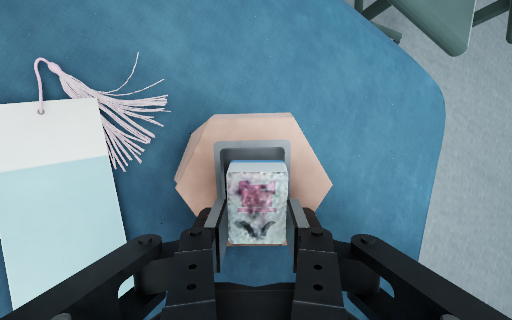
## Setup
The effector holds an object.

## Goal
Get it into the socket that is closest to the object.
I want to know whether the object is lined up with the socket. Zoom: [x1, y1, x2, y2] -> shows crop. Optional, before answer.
[160, 110, 320, 270]
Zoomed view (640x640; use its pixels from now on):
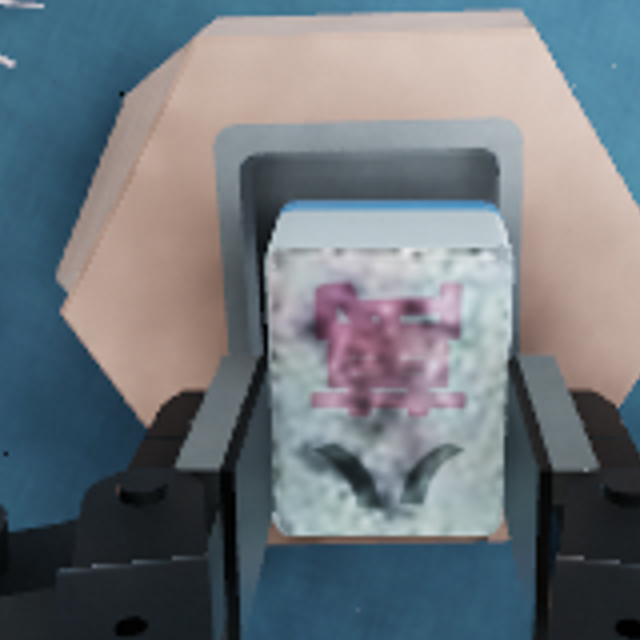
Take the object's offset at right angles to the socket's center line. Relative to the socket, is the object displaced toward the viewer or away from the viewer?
Away from the viewer
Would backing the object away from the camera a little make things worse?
Yes
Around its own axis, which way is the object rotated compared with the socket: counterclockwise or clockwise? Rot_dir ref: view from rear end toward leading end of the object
Clockwise
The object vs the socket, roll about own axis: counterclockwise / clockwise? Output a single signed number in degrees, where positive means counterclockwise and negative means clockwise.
-2
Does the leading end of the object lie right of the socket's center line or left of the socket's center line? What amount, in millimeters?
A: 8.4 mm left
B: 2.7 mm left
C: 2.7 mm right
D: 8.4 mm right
C
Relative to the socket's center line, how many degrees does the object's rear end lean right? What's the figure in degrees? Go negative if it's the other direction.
0
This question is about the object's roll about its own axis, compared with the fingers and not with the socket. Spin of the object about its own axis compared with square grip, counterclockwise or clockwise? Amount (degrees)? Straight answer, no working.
0 deg
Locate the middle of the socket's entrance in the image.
(373, 307)
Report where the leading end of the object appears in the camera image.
(389, 336)
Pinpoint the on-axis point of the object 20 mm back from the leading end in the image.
(389, 395)
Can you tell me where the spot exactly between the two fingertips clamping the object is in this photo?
(387, 439)
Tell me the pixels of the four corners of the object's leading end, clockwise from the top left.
(279, 199), (500, 199), (491, 463), (286, 462)
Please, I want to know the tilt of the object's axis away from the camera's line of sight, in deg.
23 deg
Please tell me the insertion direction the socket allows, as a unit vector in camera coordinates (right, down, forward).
[0.02, -0.29, 0.96]
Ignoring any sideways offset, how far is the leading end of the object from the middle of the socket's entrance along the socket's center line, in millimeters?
0.3 mm
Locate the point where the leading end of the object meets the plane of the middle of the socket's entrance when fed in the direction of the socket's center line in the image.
(389, 335)
